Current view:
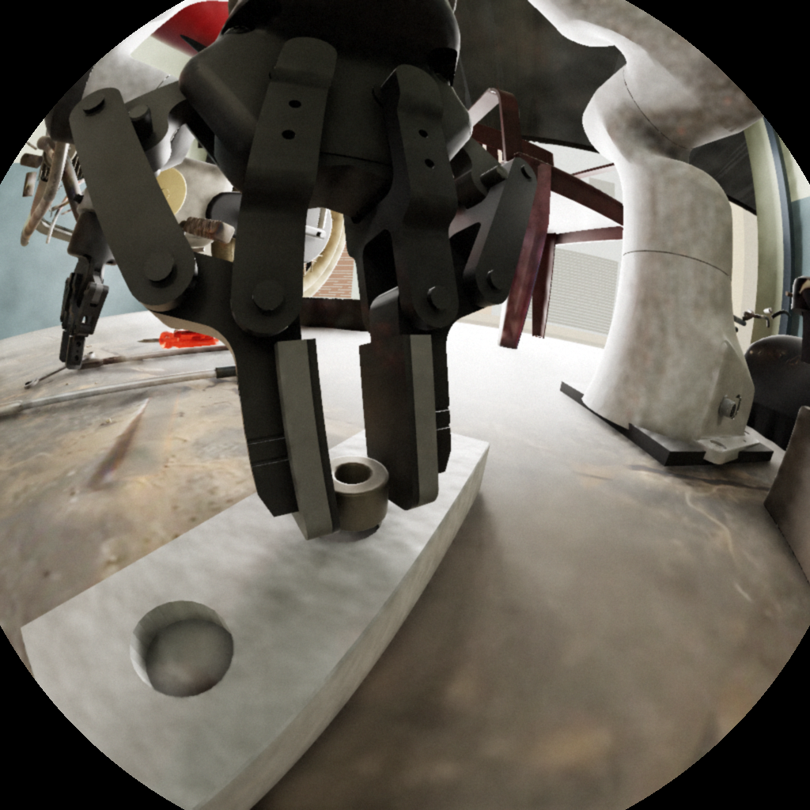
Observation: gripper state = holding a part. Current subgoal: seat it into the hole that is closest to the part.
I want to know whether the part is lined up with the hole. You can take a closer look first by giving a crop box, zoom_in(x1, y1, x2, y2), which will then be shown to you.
zoom_in(270, 430, 450, 610)
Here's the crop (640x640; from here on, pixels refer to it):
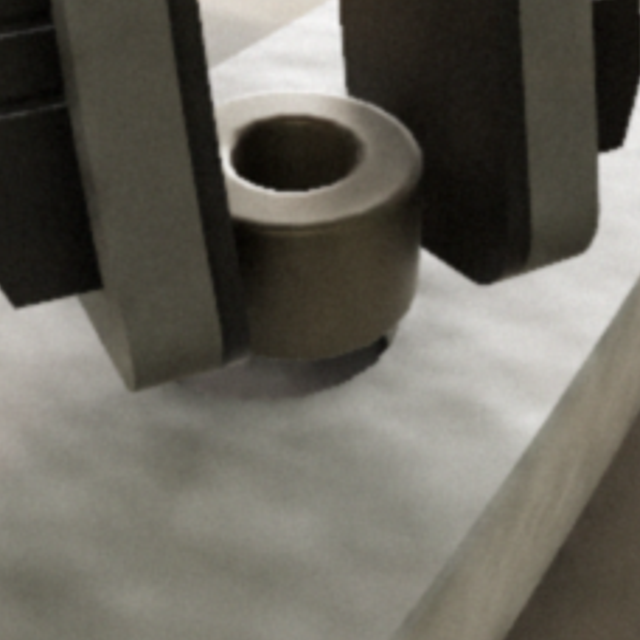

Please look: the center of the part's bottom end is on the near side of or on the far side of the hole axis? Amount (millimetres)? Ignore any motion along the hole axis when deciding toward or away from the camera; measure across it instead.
1.3 mm to the near side

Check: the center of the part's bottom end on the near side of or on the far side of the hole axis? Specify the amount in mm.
1.3 mm to the near side

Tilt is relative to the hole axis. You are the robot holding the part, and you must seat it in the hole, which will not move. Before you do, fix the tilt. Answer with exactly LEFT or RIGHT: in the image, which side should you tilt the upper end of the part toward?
RIGHT

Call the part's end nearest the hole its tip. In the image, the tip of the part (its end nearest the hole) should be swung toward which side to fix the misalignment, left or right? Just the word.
left

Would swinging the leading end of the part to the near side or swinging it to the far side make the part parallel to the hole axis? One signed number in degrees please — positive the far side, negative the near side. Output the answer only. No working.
-1

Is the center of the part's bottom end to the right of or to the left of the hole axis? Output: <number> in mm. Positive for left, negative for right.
-2.7
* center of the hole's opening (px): (257, 300)
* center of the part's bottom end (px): (295, 280)
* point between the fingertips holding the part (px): (301, 171)
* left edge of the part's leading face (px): (172, 280)
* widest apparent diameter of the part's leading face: 246 px
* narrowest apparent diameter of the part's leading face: 156 px
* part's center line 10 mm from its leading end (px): (292, 160)
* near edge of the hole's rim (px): (256, 400)
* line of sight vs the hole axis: 51°
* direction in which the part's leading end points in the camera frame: [-0.07, 0.93, 0.35]
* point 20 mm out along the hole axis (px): (256, 49)
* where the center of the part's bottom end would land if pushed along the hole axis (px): (295, 312)
